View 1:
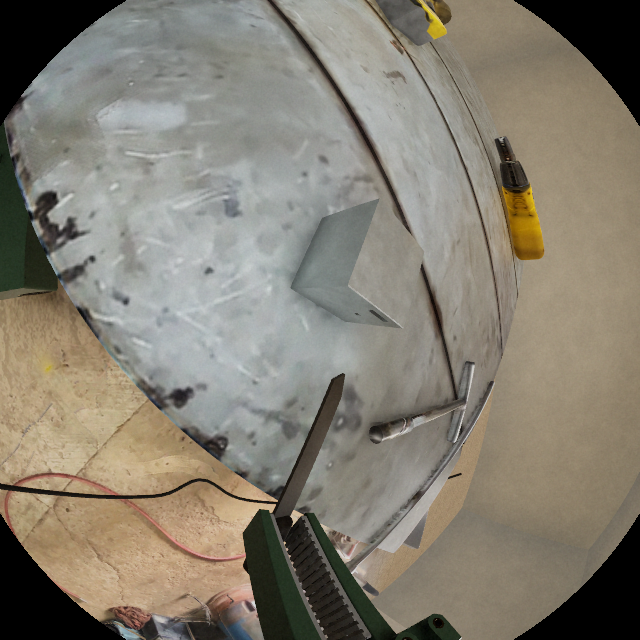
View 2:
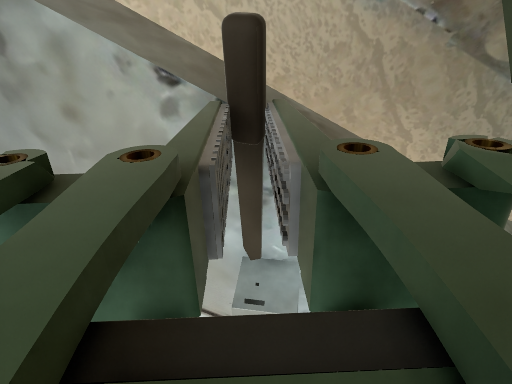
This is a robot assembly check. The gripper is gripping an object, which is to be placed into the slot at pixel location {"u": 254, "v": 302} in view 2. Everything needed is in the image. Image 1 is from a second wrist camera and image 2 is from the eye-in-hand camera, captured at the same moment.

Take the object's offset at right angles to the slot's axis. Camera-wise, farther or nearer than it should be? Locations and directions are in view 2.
Farther
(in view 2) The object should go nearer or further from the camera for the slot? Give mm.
Nearer, 10.0 mm.
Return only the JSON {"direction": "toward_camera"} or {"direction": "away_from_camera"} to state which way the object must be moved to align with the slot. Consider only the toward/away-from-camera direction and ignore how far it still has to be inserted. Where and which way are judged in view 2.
{"direction": "toward_camera"}
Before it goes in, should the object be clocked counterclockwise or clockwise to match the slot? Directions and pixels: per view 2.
counterclockwise
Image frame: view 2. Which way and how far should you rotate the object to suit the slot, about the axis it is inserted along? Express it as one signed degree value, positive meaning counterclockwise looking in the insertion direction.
+10.8°
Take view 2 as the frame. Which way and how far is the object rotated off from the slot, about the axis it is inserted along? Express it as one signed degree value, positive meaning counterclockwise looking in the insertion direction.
-10.8°
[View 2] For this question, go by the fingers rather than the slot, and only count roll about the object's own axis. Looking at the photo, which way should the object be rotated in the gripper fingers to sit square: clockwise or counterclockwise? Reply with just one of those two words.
counterclockwise
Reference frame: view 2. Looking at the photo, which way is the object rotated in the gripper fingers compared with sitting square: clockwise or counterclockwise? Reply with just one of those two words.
clockwise
